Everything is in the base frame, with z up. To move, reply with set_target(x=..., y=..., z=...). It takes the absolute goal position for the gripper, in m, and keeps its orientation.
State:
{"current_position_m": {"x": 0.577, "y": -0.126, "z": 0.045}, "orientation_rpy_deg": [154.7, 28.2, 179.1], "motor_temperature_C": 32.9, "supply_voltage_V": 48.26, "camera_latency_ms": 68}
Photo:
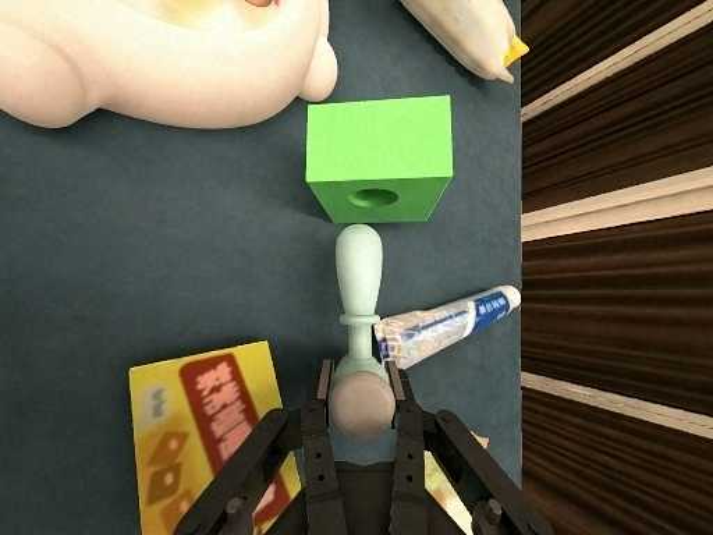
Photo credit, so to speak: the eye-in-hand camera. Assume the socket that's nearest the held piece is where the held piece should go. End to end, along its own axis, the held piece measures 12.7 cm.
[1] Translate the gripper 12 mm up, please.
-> set_target(x=0.577, y=-0.126, z=0.057)
